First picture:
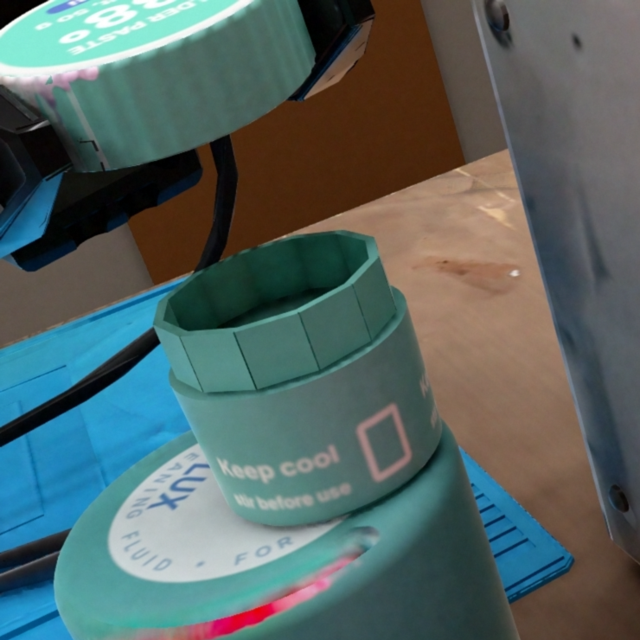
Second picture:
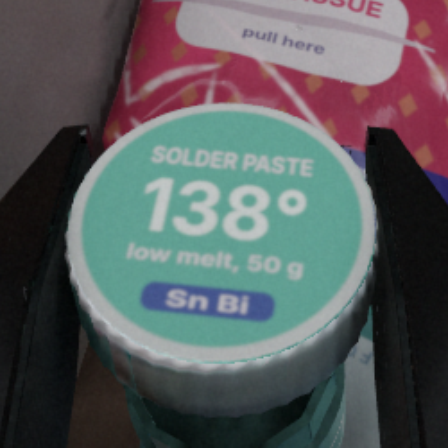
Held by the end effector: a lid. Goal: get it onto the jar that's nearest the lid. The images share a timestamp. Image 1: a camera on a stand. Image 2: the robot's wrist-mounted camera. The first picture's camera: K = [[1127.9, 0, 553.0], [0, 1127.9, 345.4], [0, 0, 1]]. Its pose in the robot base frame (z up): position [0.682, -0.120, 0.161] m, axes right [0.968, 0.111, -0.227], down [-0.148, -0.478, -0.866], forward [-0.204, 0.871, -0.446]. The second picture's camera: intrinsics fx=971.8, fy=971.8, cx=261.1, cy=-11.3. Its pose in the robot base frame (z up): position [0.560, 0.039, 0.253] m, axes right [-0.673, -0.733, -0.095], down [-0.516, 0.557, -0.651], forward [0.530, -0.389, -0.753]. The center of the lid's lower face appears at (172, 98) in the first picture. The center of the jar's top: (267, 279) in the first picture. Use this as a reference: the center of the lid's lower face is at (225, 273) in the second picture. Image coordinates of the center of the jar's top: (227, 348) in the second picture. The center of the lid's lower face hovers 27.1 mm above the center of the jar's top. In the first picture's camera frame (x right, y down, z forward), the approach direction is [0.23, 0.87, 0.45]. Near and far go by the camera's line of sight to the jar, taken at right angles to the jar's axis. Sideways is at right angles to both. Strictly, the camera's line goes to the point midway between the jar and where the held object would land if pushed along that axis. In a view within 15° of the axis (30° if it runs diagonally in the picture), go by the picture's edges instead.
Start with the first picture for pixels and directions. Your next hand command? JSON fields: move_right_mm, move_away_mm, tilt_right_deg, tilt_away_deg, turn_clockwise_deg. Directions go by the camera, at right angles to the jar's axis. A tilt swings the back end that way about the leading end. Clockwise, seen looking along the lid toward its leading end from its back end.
{"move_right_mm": 3.0, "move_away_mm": 0.6, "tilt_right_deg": 2, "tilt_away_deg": 9, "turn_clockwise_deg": 0}
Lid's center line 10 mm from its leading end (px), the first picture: (139, 23)
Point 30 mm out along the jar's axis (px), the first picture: (186, 68)
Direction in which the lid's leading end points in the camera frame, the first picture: [0.20, 0.79, 0.58]
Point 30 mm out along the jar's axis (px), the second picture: (198, 260)
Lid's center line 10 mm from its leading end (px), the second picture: (223, 227)
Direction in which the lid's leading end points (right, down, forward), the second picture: [0.01, 0.75, 0.66]
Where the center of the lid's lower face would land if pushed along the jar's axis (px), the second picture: (247, 351)
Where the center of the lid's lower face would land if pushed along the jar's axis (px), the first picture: (246, 288)

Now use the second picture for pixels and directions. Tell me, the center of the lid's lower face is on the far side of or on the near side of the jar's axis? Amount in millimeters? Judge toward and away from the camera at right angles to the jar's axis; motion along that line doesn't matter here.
Near side, 1.4 mm

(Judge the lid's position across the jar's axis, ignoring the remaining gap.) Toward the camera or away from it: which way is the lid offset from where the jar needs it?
Toward
